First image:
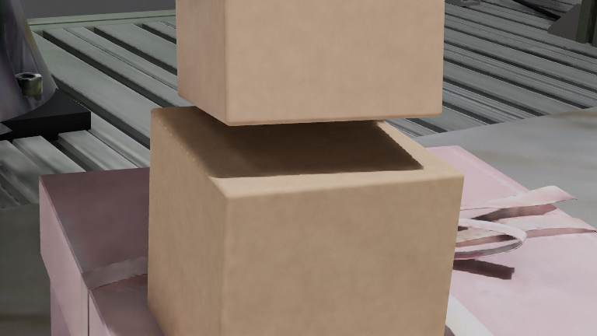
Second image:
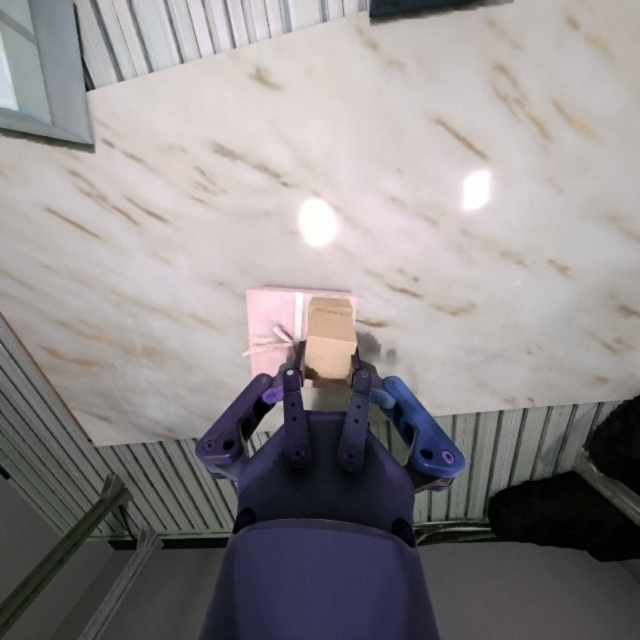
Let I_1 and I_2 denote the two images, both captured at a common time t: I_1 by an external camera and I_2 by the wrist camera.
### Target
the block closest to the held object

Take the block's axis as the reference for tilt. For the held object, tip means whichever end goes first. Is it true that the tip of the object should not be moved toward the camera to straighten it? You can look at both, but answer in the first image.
Yes
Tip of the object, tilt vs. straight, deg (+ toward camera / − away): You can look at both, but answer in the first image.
9°
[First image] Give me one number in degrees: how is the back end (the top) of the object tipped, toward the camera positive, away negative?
-9°
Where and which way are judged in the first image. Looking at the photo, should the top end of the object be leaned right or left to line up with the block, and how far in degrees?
Right, 4°
